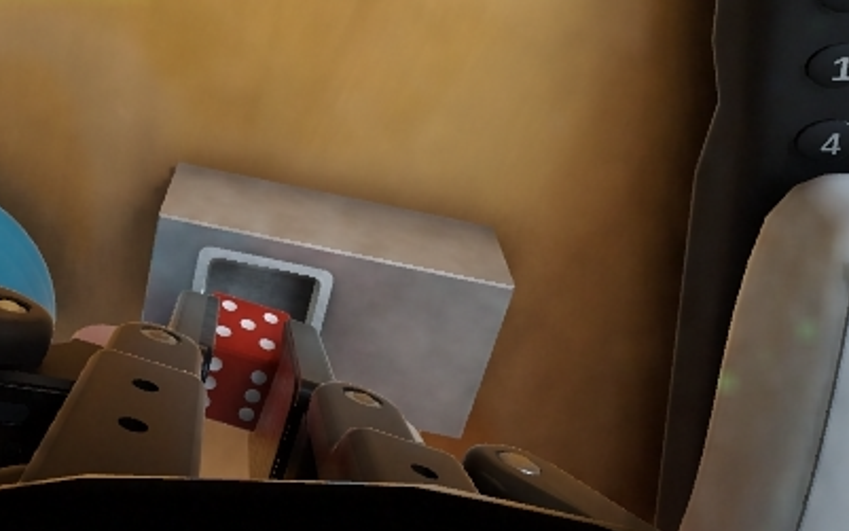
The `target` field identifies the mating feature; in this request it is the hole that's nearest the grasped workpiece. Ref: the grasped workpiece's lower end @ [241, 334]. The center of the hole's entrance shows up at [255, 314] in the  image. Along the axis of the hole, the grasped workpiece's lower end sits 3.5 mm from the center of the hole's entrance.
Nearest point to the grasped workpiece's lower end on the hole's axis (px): [253, 326]
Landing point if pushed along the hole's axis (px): [243, 322]

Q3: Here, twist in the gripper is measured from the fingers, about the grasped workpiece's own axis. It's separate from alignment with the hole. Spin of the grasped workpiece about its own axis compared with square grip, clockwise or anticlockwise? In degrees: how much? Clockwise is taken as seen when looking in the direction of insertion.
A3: Anticlockwise, 1 deg

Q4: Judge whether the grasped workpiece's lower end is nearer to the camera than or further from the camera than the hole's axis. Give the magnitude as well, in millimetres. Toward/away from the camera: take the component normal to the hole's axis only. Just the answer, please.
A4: Further, 2 mm

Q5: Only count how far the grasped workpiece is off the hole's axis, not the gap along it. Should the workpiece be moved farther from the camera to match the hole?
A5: No

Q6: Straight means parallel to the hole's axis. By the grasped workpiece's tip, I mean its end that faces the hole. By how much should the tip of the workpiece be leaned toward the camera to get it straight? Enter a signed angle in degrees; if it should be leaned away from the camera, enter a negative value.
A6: 3°

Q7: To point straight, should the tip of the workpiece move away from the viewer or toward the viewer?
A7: toward

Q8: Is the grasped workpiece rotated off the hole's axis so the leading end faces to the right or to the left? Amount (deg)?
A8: Right, 1 deg

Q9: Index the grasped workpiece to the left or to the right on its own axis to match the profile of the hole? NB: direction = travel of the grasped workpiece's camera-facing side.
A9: Left

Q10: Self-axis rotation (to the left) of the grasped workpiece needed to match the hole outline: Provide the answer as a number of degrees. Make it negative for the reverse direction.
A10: 5

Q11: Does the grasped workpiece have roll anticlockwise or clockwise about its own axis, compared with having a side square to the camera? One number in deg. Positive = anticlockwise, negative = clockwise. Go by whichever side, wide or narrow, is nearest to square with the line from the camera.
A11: -6
